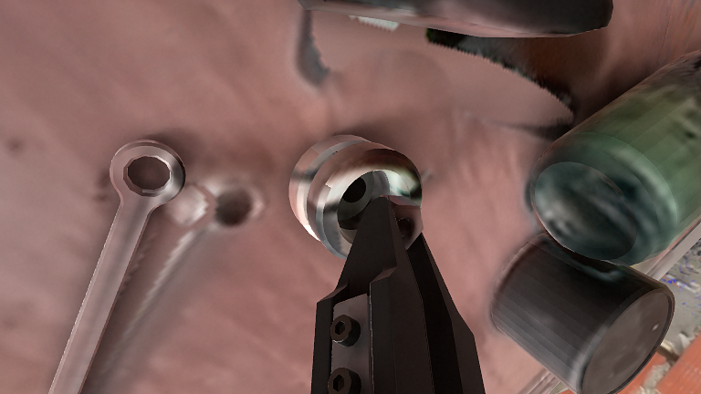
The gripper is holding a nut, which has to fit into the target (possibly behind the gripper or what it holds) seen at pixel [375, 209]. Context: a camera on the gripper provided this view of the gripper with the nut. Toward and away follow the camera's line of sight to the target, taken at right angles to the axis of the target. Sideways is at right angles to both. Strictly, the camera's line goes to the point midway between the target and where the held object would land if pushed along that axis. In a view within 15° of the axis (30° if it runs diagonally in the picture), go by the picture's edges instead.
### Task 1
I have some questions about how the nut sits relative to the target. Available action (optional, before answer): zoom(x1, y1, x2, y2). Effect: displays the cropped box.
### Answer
zoom(300, 130, 450, 280)
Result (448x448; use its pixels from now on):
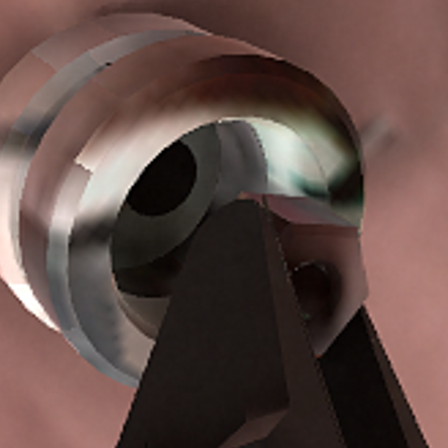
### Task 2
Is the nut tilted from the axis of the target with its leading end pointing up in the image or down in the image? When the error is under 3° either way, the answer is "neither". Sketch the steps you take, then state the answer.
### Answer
Leading end at (254, 255)
10 mm back along its center line: (309, 295)
If it were straight, that would be at (308, 297)
The difference has a component of 1.9 px up in the image
At about 10.59 px/mm, that's 1.9 / 10.59 = 0.2 mm
Its rear end leans asin(0.2 / 10) = 1° that way, so its leading end points down in the image
Answer: neither
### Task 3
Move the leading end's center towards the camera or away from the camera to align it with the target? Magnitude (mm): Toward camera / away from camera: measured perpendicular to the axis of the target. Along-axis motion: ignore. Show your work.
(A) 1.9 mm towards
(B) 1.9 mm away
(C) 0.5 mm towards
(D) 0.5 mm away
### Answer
Leading end at (254, 255), target at (224, 237)
Gap along the axis ≈ 3.3 mm
Pushed straight in, it lands at (237, 243)
Its miss has a component of 14.7 px away from the camera
Scale that way ≈ 7.58 px/mm
Offset = 14.7 / 7.58 = 1.9 mm
Answer: A
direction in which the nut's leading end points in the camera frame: [-0.45, -0.34, 0.83]
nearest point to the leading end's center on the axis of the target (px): (240, 249)
